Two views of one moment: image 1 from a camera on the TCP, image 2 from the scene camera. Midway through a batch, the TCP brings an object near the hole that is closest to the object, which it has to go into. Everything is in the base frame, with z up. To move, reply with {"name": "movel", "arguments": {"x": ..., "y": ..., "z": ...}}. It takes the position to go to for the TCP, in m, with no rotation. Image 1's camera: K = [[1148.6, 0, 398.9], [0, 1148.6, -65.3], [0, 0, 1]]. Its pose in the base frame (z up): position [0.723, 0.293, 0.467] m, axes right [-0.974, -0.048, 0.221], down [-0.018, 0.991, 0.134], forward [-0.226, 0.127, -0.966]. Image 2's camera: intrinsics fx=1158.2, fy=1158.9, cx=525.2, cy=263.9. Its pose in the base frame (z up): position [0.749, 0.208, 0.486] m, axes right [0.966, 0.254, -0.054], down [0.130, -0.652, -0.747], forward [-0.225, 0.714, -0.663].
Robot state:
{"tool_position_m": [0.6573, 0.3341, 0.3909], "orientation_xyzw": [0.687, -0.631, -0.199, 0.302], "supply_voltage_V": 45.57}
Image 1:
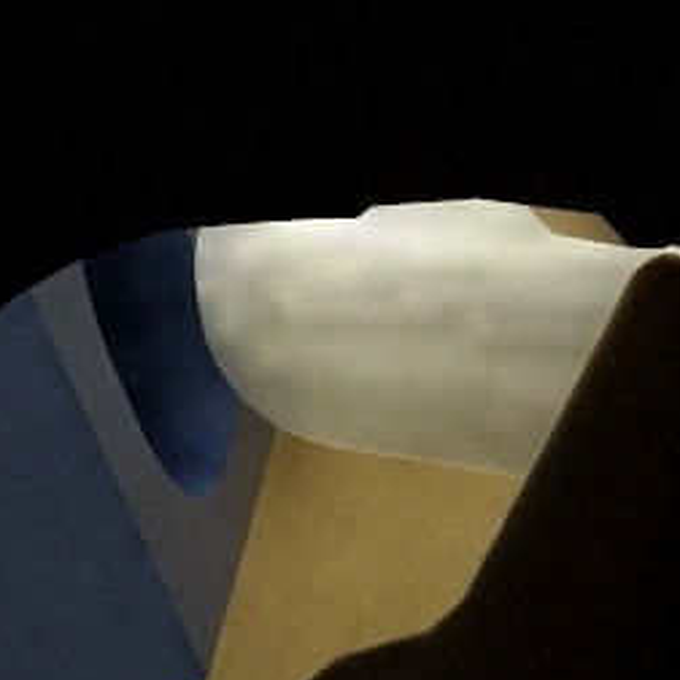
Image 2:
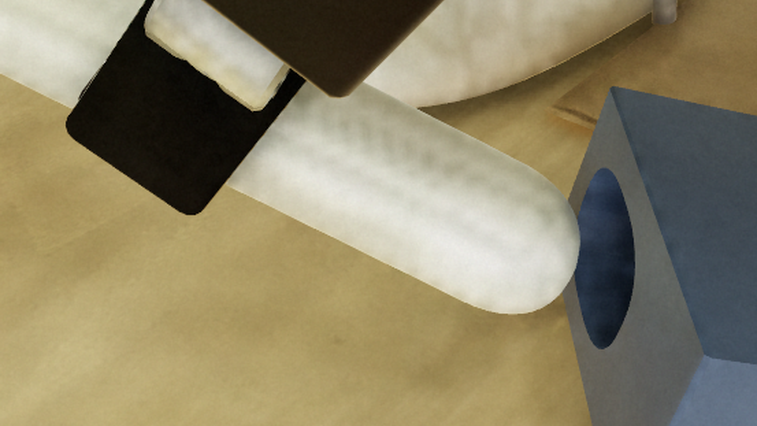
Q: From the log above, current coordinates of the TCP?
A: [0.6573, 0.3341, 0.3909]
